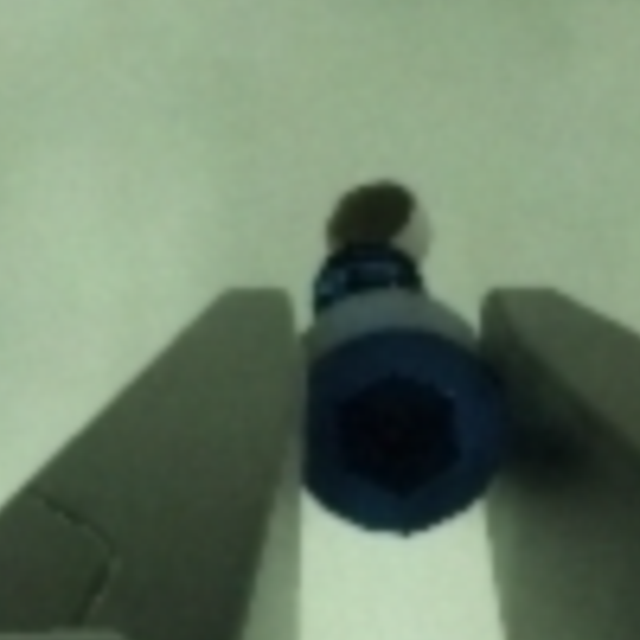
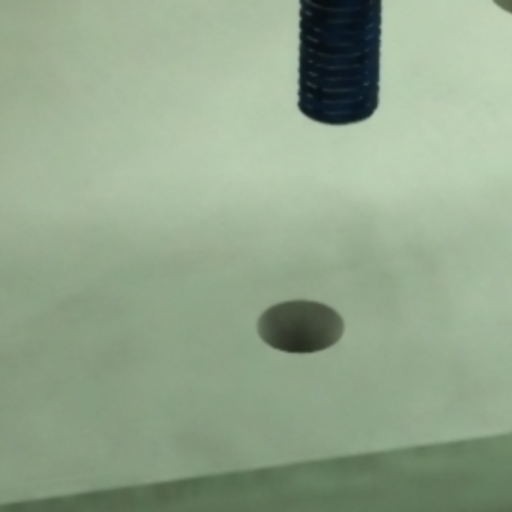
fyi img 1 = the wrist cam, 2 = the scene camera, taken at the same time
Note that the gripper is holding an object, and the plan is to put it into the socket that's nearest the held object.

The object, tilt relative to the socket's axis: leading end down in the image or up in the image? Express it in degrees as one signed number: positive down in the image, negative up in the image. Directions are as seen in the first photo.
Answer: -1.9
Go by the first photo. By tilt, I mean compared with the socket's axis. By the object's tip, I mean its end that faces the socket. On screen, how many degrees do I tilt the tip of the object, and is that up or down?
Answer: 1.9°, down
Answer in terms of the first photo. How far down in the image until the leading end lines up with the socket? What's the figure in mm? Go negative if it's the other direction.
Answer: 2.1
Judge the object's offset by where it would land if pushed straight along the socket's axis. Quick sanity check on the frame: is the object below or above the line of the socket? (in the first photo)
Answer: Above
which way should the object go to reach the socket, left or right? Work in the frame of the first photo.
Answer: right
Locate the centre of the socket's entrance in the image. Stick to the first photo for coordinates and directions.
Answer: (379, 233)
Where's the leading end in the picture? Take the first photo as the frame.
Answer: (367, 292)
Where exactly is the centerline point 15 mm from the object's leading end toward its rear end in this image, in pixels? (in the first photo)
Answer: (382, 360)
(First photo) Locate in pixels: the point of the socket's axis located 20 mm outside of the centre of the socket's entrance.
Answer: (403, 293)
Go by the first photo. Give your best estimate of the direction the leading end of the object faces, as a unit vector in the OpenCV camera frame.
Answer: [0.02, -0.26, 0.96]
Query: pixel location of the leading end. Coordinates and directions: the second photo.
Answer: (338, 106)
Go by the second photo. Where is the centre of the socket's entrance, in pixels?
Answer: (300, 325)
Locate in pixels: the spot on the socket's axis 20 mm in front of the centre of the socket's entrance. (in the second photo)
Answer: (300, 165)
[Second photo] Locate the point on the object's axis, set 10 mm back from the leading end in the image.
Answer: (340, 17)
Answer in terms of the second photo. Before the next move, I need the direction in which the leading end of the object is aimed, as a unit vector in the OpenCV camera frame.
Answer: [-0.07, 0.78, 0.62]
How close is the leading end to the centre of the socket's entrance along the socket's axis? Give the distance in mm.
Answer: 27.9 mm
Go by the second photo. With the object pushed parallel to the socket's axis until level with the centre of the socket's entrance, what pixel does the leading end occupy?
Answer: (336, 334)
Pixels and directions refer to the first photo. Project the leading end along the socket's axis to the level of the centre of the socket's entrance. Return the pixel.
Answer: (340, 209)
